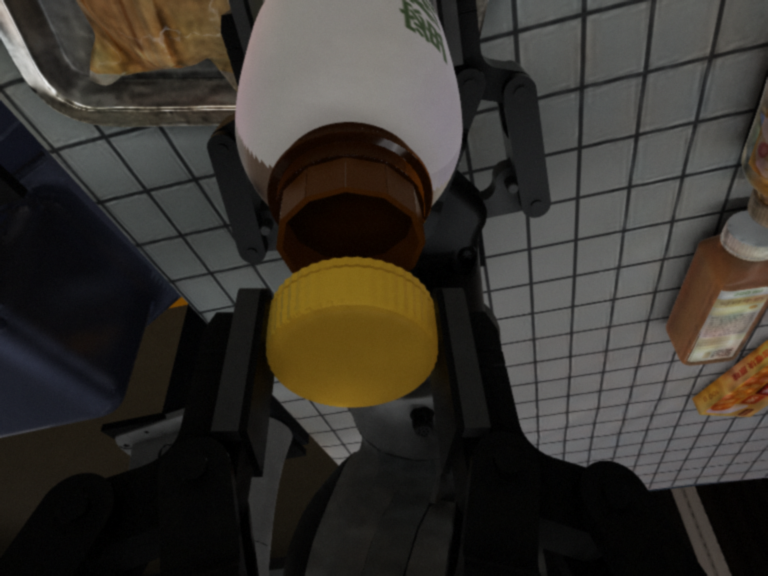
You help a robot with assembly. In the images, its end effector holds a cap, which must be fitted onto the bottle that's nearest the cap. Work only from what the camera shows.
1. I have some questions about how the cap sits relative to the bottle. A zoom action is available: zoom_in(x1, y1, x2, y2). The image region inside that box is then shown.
zoom_in(220, 90, 520, 390)
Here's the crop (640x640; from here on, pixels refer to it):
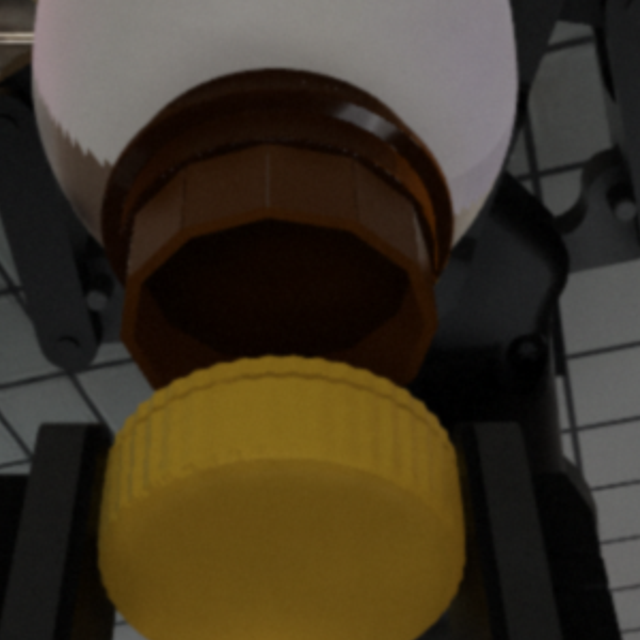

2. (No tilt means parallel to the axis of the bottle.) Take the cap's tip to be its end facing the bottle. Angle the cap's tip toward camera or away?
toward

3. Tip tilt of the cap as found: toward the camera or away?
As found, the tip is tilted 6° away from the camera.

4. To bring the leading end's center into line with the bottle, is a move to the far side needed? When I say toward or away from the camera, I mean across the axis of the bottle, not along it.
no

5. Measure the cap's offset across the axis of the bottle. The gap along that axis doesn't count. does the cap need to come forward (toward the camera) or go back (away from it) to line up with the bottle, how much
forward, 16 mm

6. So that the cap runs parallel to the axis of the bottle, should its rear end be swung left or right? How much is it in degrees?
right, 1 degree
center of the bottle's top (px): (279, 331)
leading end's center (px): (283, 485)
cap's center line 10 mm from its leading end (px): (283, 554)
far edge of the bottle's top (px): (280, 431)
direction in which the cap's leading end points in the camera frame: [-0.04, -0.70, 0.71]
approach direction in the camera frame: [-0.04, -0.77, 0.64]
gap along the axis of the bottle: 9 mm
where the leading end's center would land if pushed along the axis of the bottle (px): (283, 425)
